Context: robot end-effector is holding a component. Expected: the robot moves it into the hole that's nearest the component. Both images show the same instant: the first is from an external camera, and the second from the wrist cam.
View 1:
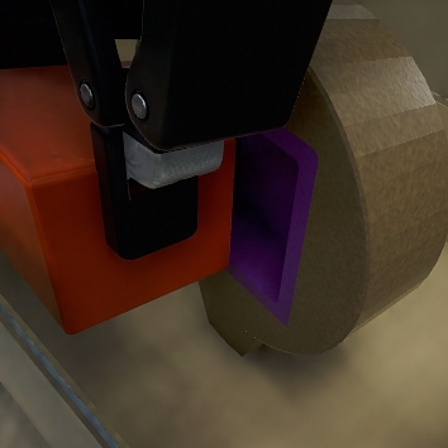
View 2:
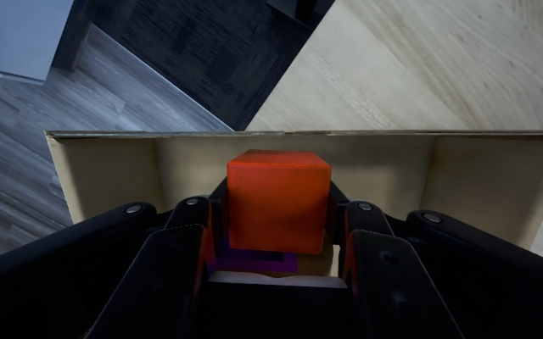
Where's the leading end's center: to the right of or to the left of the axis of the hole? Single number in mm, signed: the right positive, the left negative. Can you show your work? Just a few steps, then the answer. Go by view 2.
Leading end at (276, 225), hole at (245, 227)
Gap along the axis ≈ 1.3 mm
Pushed straight in, it lands at (276, 227)
Its miss has a component of 31.0 px to the right
Scale that way ≈ 1.41 px/mm
Offset = 31.0 / 1.41 = 22.0 mm
Final answer: 22.0

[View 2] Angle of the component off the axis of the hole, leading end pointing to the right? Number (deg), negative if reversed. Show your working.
Leading end at (276, 225)
50 mm back along its center line: (279, 156)
If it were straight, that would be at (279, 156)
The difference has a component of 0.2 px to the right
At about 1.56 px/mm, that's 0.2 / 1.56 = 0.1 mm
Its tail end leans asin(0.1 / 50) = 0° that way
Final answer: 0
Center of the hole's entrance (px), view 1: (230, 195)
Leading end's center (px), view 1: (187, 168)
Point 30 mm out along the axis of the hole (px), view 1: (134, 225)
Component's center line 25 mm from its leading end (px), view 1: (108, 188)
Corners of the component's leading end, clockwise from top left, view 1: (138, 57), (239, 137), (231, 268), (150, 191)
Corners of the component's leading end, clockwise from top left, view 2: (248, 206), (307, 209), (321, 256), (228, 249)
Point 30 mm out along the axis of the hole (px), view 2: (244, 187)
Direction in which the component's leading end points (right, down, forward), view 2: [-0.03, 0.97, 0.24]
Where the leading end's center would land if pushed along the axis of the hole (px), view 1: (190, 167)

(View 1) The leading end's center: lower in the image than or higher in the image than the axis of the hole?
Higher

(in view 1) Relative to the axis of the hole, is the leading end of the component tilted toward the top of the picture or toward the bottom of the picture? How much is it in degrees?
0°
